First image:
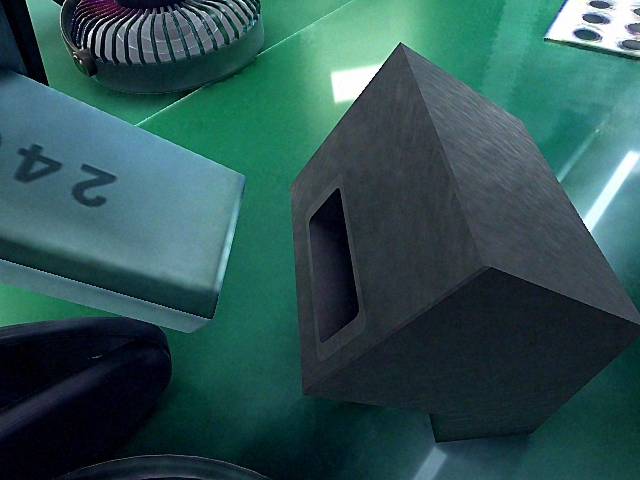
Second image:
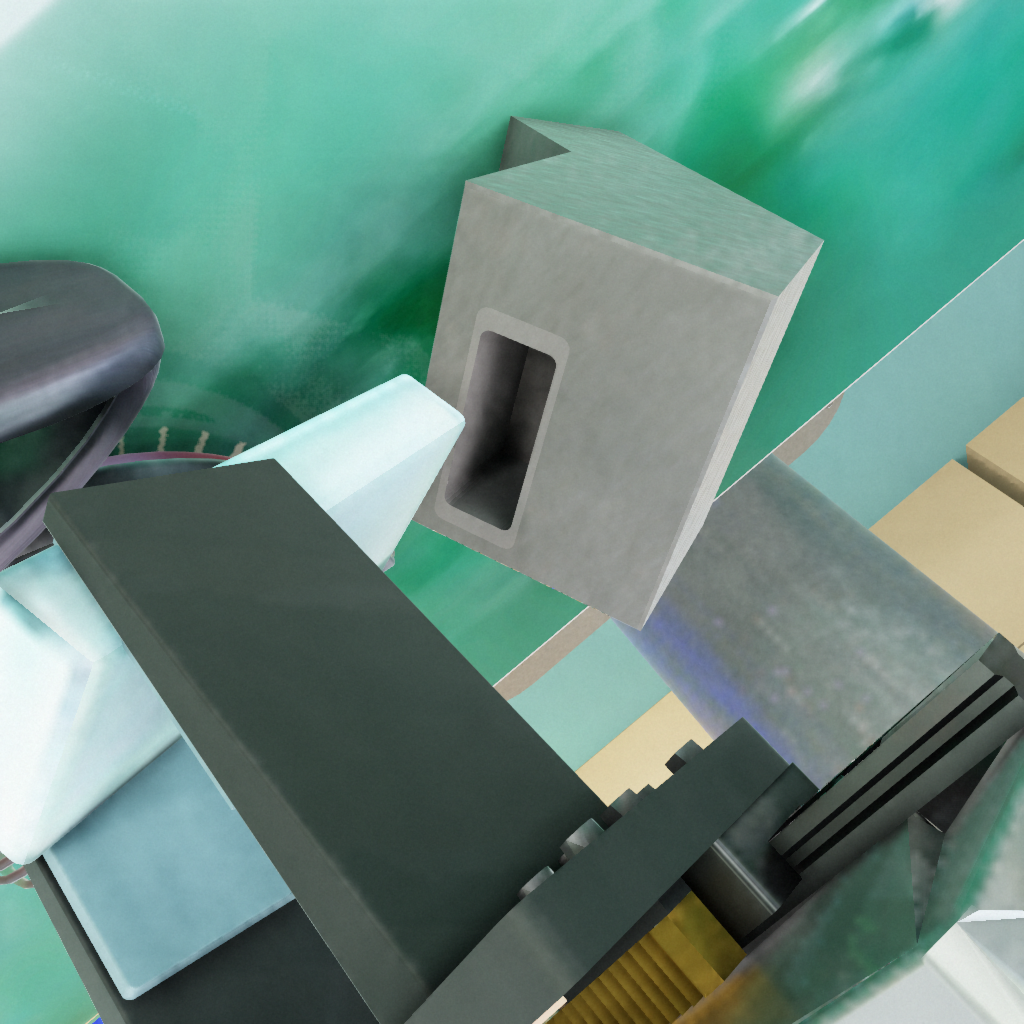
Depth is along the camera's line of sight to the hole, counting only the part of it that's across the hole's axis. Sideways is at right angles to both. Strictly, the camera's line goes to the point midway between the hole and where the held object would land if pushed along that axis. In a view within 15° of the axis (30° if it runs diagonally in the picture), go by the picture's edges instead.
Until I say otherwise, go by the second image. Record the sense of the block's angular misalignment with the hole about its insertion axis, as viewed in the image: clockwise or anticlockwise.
clockwise

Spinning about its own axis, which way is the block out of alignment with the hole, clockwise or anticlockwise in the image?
It's out clockwise.

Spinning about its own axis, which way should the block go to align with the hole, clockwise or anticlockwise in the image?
It should go anticlockwise.

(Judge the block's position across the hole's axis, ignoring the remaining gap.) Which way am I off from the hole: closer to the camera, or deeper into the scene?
Deeper into the scene.

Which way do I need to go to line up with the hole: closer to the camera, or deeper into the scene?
Closer to the camera.

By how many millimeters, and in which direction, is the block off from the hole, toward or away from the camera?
5.8 mm away from the camera

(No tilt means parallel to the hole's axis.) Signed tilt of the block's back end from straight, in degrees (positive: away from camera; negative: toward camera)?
-4°

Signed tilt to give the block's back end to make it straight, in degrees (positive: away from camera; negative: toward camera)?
+4°

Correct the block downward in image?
Yes

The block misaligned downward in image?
No

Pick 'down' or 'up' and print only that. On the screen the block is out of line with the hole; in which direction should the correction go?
down
